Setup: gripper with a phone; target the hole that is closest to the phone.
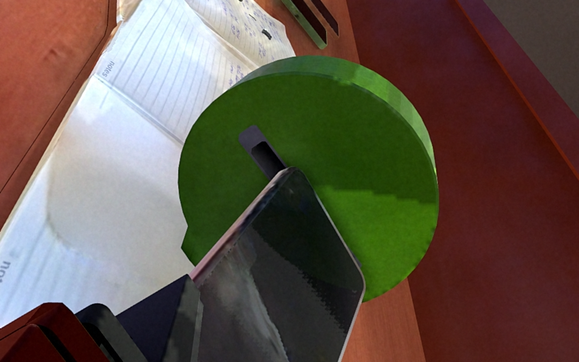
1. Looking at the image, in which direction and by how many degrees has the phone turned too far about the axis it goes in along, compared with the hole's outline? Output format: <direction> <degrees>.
clockwise 6
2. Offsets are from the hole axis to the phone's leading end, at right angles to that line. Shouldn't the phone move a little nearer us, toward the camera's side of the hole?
Yes
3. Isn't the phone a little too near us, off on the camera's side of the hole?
No
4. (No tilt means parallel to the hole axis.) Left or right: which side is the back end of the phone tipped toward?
Left
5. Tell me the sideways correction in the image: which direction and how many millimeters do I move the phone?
Left, 16.1 mm
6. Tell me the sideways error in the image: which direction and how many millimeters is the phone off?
Right, 16.1 mm
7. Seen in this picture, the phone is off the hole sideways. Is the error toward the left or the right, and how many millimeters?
Toward the right, 16.1 mm
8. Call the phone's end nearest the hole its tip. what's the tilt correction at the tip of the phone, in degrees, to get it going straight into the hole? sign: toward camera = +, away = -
-3°
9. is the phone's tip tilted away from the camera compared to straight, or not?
no
